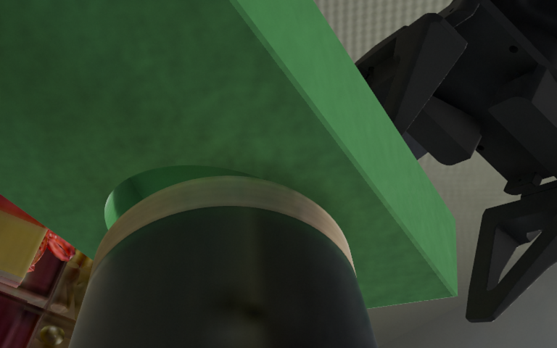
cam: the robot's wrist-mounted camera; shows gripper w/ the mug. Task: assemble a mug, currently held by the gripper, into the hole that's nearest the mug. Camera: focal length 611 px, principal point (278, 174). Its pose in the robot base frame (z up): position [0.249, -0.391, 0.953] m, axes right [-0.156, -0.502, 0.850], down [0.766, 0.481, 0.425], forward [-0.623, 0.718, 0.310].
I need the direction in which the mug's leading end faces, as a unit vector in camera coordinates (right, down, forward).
[-0.08, -0.55, 0.83]
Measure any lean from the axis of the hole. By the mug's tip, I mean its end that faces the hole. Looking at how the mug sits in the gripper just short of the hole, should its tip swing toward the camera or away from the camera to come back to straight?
Its tip should swing 20° toward the camera.
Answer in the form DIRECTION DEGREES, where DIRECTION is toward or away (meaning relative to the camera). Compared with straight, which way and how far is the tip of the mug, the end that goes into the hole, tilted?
away 20
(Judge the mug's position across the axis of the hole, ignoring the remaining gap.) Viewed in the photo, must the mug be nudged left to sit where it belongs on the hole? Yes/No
Yes
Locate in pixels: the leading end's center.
(224, 275)
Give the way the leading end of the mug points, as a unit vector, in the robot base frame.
[-0.93, 0.37, -0.04]
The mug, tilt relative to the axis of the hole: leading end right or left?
Left
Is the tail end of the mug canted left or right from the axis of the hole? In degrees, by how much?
Right, 9°
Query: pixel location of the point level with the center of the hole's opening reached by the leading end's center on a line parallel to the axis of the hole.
(236, 223)
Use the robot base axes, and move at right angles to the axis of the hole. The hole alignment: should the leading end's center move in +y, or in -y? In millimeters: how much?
+y, 13.9 mm
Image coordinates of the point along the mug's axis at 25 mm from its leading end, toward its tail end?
(224, 338)
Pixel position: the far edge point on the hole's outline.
(208, 294)
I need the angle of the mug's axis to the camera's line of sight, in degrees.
43°
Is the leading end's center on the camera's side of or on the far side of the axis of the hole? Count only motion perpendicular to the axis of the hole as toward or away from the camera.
Camera's side
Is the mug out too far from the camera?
No
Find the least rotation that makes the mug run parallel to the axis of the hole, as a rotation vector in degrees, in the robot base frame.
[0, 3, 22]
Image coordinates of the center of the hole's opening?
(220, 241)
